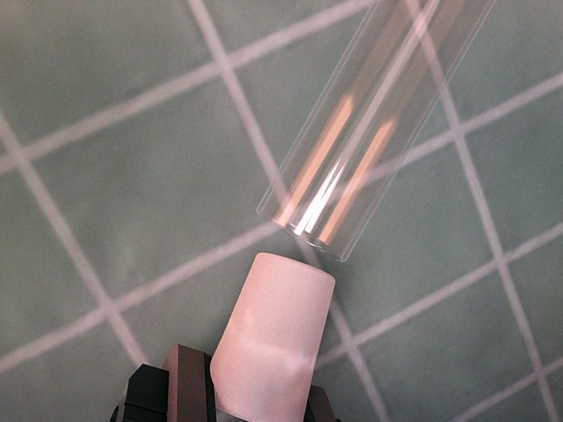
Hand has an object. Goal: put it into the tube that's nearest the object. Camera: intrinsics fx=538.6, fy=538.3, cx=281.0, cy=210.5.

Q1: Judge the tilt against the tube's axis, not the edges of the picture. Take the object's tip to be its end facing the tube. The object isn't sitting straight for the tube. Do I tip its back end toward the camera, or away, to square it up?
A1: Away
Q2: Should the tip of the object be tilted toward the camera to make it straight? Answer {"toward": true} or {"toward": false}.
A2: {"toward": true}
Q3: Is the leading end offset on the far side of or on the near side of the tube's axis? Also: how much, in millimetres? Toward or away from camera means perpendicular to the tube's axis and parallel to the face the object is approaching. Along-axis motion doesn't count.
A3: Unclear from this view: probably between 4.0 mm to the near side and 6.0 mm to the far side. A closer look or another angle would help.
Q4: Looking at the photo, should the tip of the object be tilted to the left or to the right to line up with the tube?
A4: To the right.
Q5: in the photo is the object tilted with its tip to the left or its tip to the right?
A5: left
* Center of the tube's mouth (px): [300, 235]
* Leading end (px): [296, 265]
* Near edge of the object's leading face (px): [297, 260]
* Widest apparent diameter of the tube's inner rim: 94 px
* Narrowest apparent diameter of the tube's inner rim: 7 px
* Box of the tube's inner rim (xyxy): [259, 212, 341, 260]
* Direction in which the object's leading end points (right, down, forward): [0.32, -0.93, 0.20]
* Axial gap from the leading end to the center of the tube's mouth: 5.2 mm
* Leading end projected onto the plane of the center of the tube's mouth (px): [310, 241]
